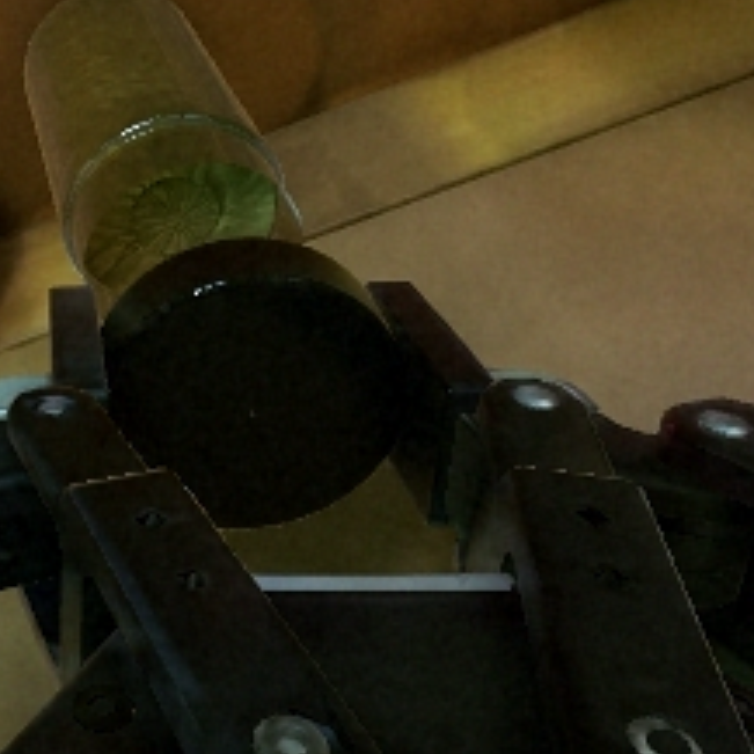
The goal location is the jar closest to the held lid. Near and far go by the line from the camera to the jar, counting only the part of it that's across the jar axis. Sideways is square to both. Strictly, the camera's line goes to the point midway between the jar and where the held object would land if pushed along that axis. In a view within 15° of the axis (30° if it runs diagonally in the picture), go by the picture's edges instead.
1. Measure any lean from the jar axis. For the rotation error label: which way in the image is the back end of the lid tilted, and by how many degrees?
Left, 3°

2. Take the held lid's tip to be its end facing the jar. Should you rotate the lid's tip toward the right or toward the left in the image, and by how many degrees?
Toward the left, 3°

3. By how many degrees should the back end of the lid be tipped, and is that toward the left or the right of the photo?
3°, toward the right.

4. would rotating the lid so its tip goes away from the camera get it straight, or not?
no
